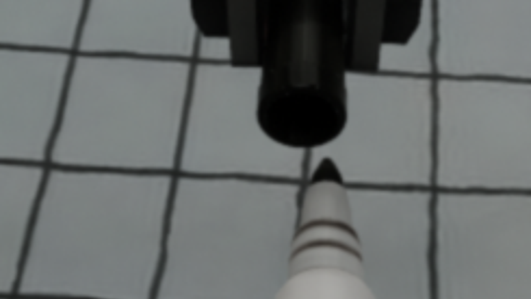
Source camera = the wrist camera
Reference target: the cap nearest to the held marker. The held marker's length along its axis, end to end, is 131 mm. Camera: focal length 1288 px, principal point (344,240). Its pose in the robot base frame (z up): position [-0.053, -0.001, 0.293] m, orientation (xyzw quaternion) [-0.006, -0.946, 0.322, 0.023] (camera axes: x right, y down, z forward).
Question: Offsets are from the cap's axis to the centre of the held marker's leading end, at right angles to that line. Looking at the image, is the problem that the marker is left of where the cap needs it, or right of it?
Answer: It's right of it.
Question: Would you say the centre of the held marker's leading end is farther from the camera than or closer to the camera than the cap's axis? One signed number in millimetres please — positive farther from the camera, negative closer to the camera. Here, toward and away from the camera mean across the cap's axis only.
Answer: -2
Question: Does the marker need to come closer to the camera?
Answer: No.
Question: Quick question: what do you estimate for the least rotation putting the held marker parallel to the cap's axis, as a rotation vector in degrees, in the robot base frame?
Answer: [-2, 0, 0]
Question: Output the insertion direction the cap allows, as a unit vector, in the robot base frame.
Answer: [-0.03, -1.00, -0.01]
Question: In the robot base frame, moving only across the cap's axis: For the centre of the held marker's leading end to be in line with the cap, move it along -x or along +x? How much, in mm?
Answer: 5 mm +x
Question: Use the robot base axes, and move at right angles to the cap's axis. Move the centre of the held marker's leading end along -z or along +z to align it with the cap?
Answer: -z
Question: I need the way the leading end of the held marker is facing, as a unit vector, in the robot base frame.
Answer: [-0.03, -1.00, -0.05]
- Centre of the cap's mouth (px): (301,119)
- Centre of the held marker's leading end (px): (327,159)
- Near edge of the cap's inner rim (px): (302,93)
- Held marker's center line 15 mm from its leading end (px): (326,226)
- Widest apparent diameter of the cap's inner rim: 72 px
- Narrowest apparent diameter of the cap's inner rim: 50 px
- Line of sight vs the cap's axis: 46.3 degrees
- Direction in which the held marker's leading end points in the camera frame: [0.00, -0.76, 0.65]
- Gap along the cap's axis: 11 mm
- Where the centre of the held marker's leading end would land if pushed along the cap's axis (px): (328,111)
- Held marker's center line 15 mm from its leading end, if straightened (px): (325,228)
